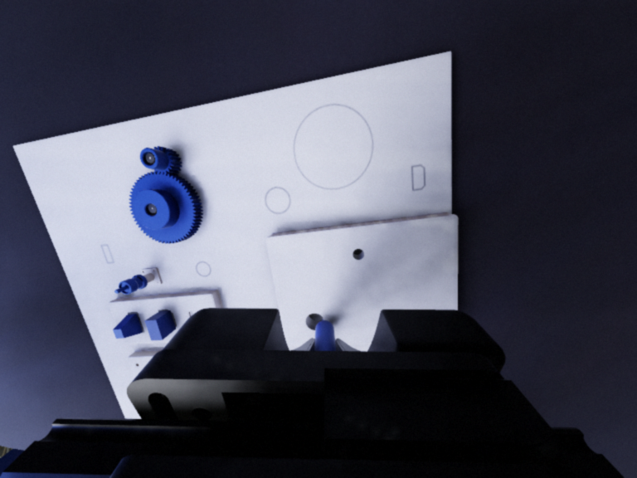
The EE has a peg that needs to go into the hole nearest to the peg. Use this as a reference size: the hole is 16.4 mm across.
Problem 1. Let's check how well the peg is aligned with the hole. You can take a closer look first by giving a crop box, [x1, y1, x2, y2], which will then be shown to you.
[260, 290, 360, 390]
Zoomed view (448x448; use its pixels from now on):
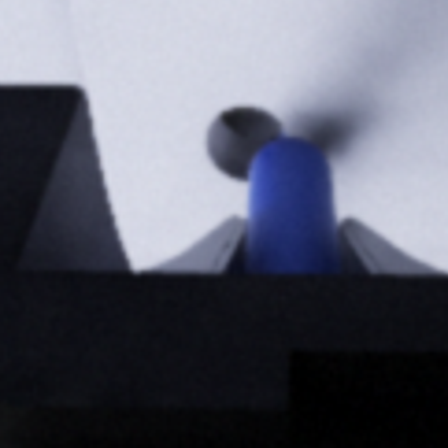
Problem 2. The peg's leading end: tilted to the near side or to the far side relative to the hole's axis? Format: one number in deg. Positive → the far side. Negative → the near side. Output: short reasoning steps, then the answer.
If it were straight, the peg would be seen about 37° from end-on
It's seen about 27° from end-on
Its tail end leans 37 - 27 = 10° to the near side, so its leading end points to the far side
Answer: 10
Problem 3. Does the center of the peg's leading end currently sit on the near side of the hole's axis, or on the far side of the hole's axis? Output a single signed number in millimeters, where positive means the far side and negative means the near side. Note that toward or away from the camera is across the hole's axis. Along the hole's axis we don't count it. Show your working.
Leading end at [290, 175], hole at [247, 144]
Gap along the axis ≈ 6.4 mm
Pushed straight in, it lands at [292, 154]
Its miss has a component of 1.9 px to the far side
Scale that way ≈ 4.41 px/mm
Offset = 1.9 / 4.41 = 0.4 mm
Answer: 0.4
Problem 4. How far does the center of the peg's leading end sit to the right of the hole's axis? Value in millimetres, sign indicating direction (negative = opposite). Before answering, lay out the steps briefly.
Leading end at [290, 175], hole at [247, 144]
Gap along the axis ≈ 6.4 mm
Pushed straight in, it lands at [292, 154]
Its miss has a component of 46.0 px right
Scale that way ≈ 5.02 px/mm
Offset = 46.0 / 5.02 = 9.2 mm
Answer: 9.2
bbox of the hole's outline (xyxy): [206, 106, 289, 181]
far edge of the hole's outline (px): [242, 181]
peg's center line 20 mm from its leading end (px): [292, 235]
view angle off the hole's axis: 36°
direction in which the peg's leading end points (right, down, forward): [0.02, -0.05, 1.00]
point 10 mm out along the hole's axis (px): [241, 177]
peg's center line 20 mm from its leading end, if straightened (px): [282, 252]
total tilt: 11°
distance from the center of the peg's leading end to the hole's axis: 9.2 mm
